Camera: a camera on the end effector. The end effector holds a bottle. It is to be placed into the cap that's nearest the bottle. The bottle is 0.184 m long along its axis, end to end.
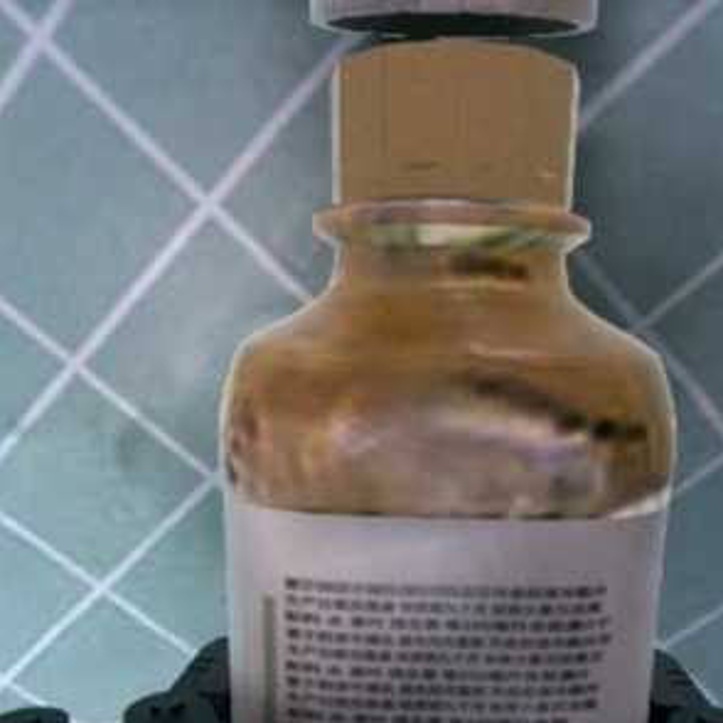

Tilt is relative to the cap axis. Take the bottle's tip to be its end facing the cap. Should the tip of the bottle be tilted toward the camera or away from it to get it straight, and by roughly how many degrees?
Toward the camera, 12.8°
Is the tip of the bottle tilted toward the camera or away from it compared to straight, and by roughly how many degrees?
Away from the camera, 12.8°
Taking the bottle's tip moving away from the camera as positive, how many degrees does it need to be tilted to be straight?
-12.8°
